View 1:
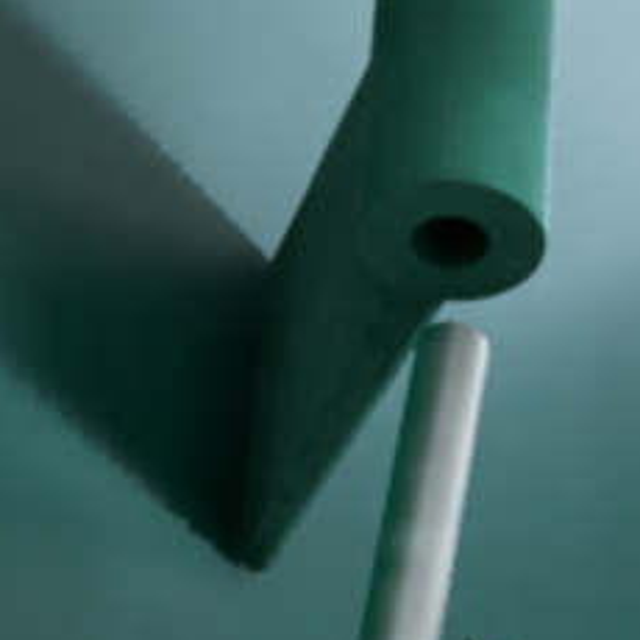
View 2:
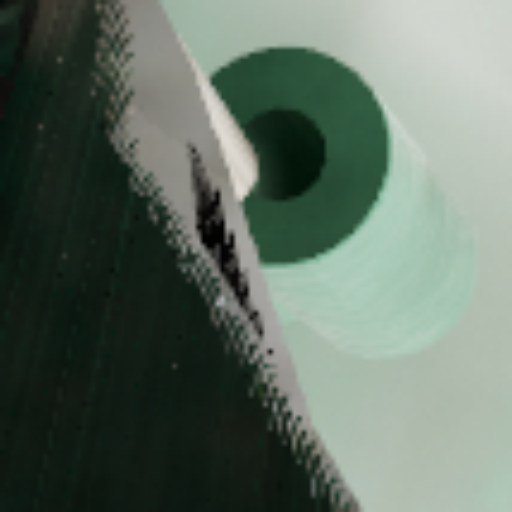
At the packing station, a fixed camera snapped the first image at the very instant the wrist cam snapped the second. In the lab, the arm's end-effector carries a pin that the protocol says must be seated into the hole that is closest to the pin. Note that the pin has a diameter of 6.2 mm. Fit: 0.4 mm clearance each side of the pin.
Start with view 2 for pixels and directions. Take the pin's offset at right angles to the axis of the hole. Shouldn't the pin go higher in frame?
Yes
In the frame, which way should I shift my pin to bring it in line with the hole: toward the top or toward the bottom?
top
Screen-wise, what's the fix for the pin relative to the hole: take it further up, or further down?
Take it further up on the screen.
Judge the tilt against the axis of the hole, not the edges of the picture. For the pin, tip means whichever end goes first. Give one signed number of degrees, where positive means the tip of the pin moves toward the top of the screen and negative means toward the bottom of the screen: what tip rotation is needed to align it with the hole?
6.5
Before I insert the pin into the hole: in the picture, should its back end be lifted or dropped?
Dropped
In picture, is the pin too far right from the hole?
No
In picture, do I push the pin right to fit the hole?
Yes
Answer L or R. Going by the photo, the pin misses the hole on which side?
L
